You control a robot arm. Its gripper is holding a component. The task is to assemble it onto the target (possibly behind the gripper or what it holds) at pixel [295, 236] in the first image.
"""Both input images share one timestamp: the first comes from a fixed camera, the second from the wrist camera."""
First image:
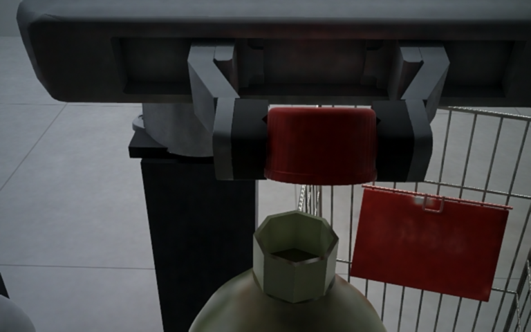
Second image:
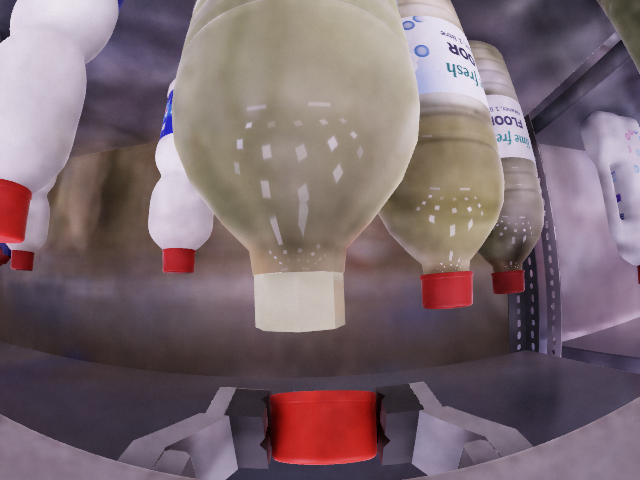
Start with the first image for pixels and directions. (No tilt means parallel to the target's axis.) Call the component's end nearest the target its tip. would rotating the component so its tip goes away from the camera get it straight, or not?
yes
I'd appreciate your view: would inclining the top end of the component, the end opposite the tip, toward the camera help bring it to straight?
Yes
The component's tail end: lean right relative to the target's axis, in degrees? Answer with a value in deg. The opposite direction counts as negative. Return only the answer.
-2.7
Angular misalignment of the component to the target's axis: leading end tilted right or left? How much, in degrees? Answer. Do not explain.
Right, 2.7°
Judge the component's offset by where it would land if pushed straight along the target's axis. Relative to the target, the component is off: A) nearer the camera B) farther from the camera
B
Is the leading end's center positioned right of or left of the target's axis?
Right
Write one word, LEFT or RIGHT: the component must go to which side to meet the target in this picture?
LEFT
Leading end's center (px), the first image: (319, 176)
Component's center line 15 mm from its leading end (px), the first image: (321, 122)
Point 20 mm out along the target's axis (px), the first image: (298, 180)
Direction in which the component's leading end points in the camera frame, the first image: [-0.01, 0.99, 0.13]
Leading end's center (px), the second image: (322, 397)
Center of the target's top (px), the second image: (299, 326)
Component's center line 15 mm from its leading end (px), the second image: (324, 447)
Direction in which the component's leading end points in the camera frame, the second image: [-0.03, -0.82, 0.57]
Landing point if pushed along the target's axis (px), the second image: (320, 326)
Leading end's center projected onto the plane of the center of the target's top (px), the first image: (314, 236)
